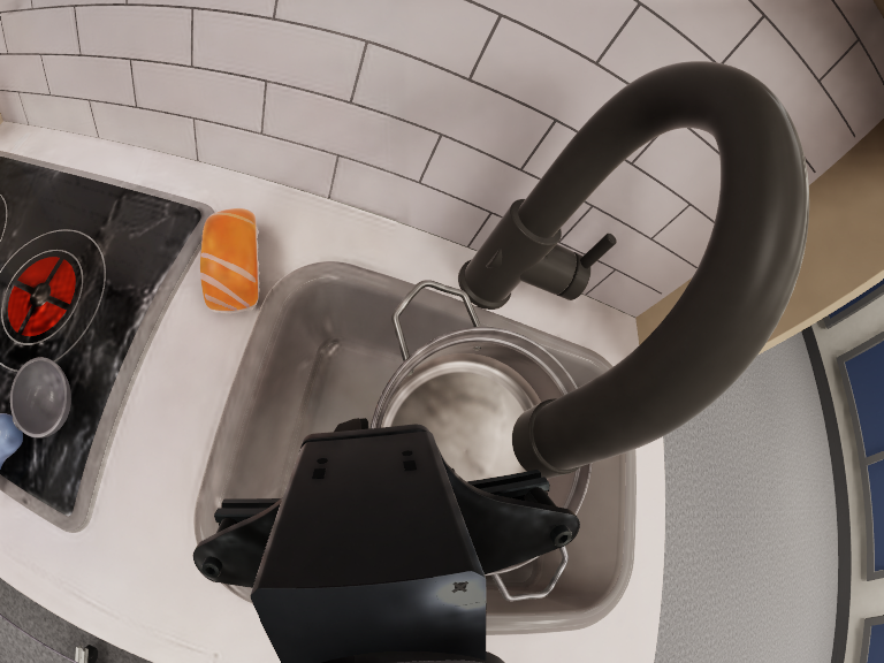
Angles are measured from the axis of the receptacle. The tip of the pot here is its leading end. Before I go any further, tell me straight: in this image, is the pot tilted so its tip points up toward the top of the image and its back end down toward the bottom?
Yes

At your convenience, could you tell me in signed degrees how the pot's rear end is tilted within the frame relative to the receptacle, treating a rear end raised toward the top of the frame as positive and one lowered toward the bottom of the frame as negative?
-11°

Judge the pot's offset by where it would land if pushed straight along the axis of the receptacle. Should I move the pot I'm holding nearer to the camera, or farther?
I should move it farther.

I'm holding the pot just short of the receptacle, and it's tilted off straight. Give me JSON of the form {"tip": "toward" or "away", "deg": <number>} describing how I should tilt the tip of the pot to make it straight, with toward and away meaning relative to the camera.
{"tip": "toward", "deg": 4}

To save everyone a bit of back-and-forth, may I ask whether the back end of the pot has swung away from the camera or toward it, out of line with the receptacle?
Toward
